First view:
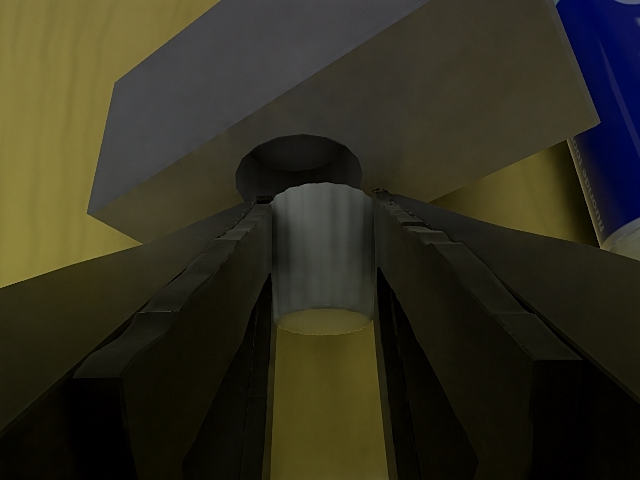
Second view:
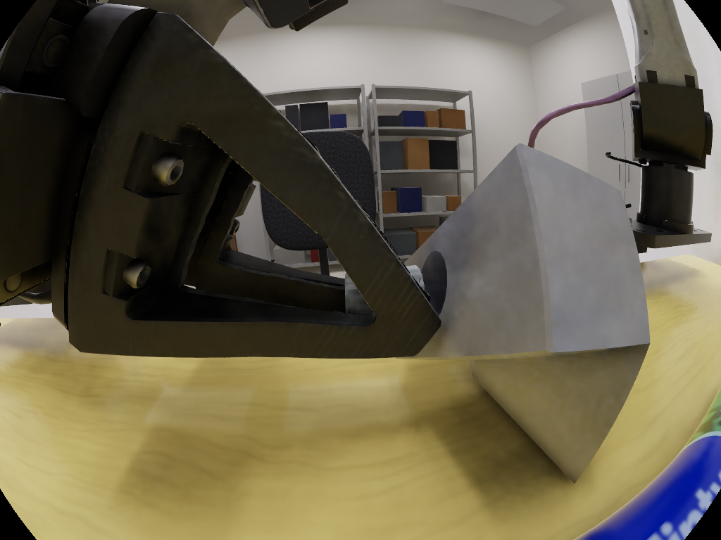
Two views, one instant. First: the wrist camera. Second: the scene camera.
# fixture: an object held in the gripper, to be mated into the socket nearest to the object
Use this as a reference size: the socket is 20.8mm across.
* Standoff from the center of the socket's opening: 4 mm
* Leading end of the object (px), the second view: [418, 298]
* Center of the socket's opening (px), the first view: [299, 180]
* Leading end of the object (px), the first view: [321, 208]
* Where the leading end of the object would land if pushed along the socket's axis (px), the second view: [433, 299]
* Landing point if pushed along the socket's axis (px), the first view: [319, 187]
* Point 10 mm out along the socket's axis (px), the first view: [302, 230]
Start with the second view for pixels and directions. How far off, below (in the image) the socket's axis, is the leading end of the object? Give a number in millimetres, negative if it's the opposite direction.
3
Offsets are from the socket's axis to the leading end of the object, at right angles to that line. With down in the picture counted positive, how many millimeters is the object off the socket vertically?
3 mm
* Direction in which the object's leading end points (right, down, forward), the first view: [-0.01, -0.91, 0.42]
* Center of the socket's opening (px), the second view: [431, 287]
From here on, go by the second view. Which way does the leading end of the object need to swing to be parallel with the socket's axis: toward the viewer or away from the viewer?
Away
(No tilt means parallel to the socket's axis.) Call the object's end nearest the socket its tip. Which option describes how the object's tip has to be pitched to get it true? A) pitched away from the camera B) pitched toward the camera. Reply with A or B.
A
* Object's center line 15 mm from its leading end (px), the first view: [323, 295]
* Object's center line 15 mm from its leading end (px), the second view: [362, 300]
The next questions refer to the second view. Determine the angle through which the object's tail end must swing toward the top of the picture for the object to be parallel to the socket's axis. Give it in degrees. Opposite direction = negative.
8
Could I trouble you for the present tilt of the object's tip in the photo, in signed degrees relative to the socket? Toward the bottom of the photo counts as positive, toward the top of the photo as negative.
-8°
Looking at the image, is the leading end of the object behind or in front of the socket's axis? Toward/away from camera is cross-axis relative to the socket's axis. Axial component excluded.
In front
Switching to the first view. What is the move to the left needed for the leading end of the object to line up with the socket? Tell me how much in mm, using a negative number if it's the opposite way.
3
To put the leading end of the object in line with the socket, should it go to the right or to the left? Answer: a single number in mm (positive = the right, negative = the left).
-3
